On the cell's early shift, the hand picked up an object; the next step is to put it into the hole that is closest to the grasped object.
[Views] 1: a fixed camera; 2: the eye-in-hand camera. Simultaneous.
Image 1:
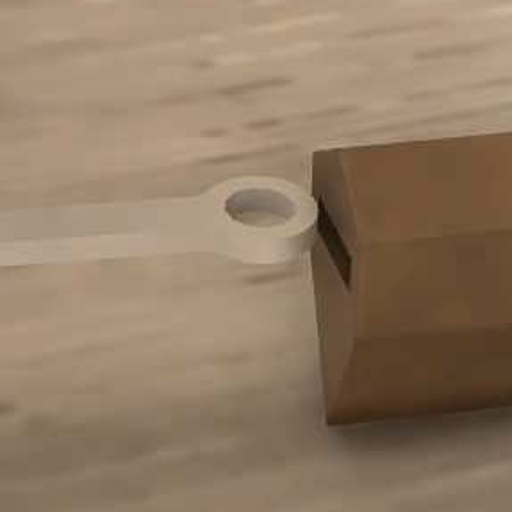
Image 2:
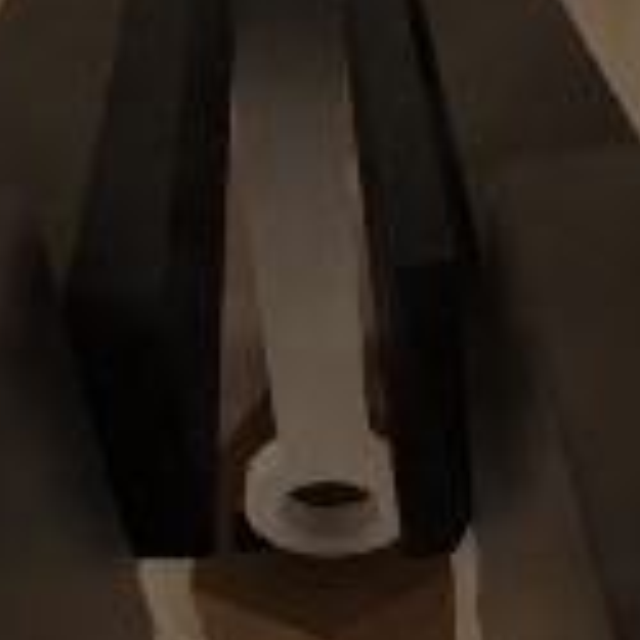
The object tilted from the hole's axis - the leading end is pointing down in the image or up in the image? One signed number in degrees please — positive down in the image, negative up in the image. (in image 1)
1
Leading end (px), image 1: [315, 215]
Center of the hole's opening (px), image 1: [334, 243]
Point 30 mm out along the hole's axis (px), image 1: [104, 266]
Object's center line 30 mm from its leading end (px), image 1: [84, 232]
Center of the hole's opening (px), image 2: [317, 525]
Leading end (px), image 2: [335, 540]
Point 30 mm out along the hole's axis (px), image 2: [285, 310]
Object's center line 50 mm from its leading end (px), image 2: [289, 114]
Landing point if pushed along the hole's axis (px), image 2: [337, 552]
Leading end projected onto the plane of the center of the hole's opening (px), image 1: [332, 213]
